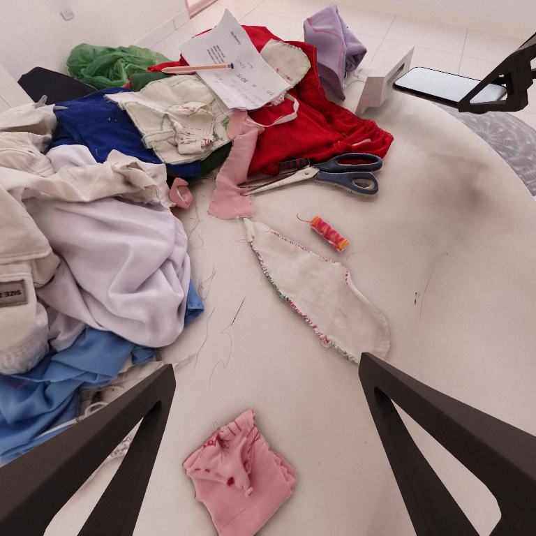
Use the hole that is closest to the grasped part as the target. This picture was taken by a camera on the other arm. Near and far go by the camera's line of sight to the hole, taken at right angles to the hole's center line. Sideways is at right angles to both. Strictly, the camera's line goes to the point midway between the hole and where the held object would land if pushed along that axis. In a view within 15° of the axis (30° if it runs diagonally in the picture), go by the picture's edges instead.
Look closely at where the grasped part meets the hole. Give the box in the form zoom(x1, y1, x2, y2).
zoom(320, 0, 510, 190)
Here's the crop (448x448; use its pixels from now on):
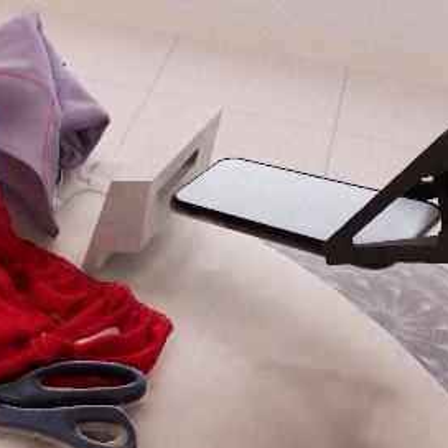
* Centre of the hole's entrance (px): (176, 177)
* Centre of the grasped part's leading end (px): (193, 181)
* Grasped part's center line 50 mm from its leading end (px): (255, 197)
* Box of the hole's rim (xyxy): [153, 146, 199, 209]
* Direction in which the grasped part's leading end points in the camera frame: [-0.67, -0.61, 0.42]
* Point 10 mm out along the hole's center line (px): (190, 177)
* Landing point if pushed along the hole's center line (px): (177, 181)
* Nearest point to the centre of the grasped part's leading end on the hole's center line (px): (192, 177)
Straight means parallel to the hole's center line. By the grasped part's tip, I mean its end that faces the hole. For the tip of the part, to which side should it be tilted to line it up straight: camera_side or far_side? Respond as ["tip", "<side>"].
["tip", "camera_side"]
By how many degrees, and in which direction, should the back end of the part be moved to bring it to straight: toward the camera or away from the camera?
8°, away from the camera
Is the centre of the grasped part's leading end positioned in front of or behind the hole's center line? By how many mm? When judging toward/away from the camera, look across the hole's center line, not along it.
Unclear from this view: probably between 10.0 mm in front and 8.0 mm behind. A closer look or another angle would help.
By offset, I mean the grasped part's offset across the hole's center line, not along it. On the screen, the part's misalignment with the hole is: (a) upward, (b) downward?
(b) downward
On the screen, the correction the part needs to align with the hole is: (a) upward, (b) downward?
(a) upward
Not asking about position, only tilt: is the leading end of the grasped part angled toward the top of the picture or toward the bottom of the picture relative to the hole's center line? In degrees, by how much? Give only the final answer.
Up, 11°
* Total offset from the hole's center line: 5.6 mm
